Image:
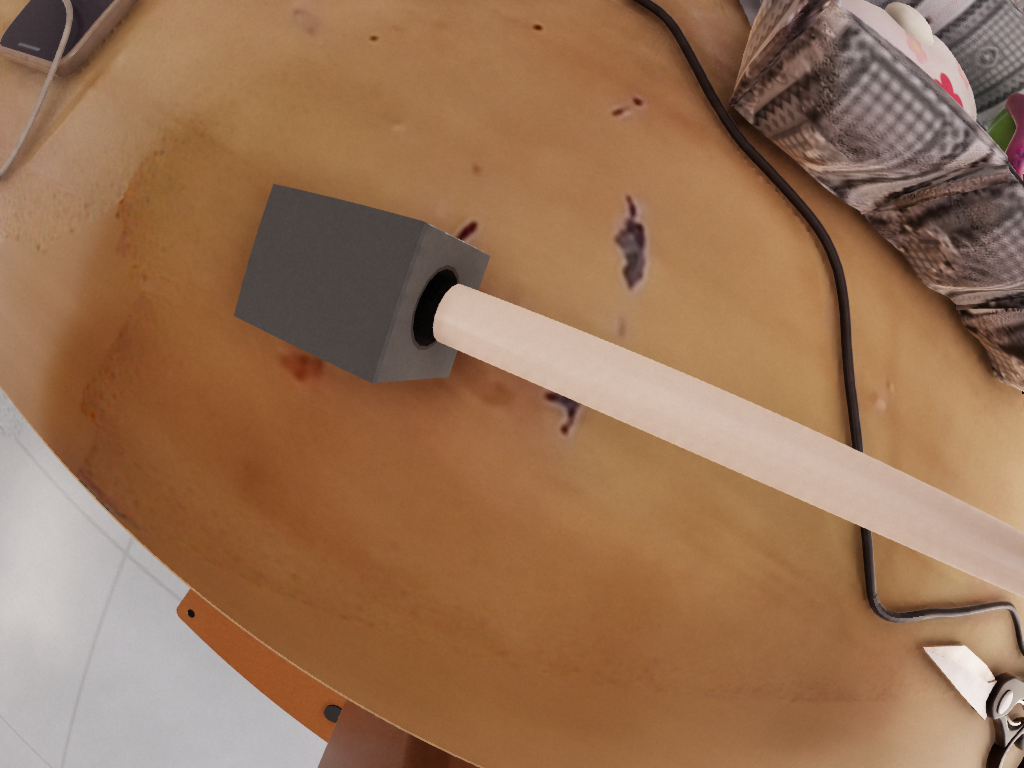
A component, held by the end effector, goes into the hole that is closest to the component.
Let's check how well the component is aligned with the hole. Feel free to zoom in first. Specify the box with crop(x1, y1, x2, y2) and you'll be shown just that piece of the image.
crop(320, 190, 590, 460)
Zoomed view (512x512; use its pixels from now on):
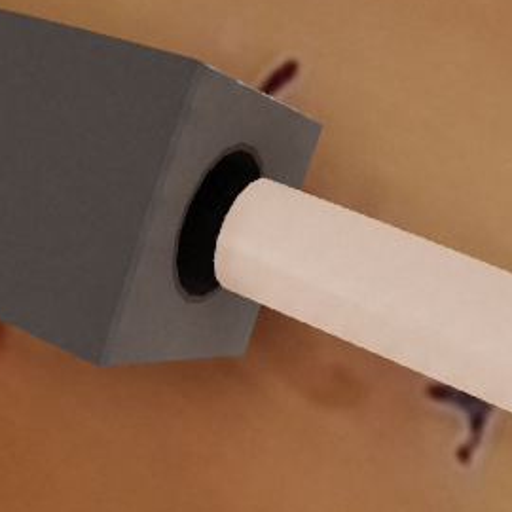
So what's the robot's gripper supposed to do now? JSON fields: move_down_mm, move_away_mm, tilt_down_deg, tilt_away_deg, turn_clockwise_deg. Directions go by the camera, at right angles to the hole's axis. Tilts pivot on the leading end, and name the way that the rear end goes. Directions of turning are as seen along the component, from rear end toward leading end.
{"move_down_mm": 0.0, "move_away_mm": -0.2, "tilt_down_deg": 0, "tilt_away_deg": 0, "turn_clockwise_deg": 0}
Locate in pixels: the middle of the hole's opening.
(220, 224)
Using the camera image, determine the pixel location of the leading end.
(245, 233)
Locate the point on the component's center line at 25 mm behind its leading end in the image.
(499, 327)
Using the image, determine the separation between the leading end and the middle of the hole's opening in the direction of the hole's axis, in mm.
3 mm
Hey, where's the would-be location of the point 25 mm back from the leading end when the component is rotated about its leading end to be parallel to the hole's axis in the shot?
(498, 329)
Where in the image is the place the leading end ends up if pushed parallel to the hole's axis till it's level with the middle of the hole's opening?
(221, 224)
